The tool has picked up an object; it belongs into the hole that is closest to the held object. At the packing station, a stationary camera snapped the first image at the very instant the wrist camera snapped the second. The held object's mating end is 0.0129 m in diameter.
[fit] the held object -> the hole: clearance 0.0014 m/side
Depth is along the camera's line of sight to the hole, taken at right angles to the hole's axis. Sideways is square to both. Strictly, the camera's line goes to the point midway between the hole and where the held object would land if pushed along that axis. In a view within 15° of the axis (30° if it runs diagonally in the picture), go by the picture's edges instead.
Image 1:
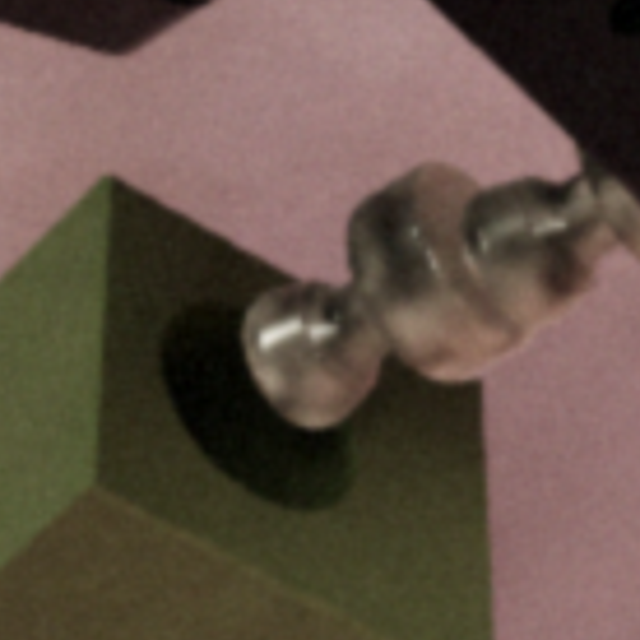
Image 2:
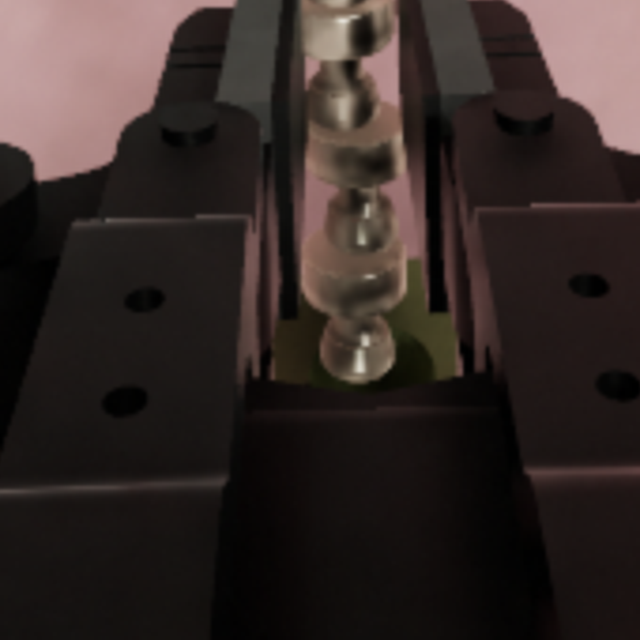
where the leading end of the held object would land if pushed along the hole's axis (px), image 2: (358, 373)
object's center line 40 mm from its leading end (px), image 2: (346, 67)
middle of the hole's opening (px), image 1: (260, 404)
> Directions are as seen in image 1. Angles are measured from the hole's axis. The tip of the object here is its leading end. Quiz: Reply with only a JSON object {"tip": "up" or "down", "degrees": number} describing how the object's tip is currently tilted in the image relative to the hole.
{"tip": "up", "degrees": 10}
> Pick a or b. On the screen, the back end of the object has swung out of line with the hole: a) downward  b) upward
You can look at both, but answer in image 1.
a
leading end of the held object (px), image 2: (358, 365)
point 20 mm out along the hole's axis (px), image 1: (464, 221)
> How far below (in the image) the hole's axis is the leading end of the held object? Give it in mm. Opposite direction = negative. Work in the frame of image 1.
-1
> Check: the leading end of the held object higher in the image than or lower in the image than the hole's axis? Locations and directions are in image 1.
higher
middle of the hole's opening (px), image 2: (372, 374)
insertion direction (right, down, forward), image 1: [-0.59, 0.56, 0.58]
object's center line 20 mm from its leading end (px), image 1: (529, 223)
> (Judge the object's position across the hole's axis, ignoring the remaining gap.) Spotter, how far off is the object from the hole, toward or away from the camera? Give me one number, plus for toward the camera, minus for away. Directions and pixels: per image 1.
-2 mm
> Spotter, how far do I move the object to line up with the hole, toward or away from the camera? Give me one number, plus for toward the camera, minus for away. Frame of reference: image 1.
+2 mm
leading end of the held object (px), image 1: (277, 372)
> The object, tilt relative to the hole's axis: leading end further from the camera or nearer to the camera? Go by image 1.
nearer
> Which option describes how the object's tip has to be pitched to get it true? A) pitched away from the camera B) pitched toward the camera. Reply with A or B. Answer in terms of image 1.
A
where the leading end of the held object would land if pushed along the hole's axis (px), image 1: (262, 385)
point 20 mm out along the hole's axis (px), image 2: (369, 251)
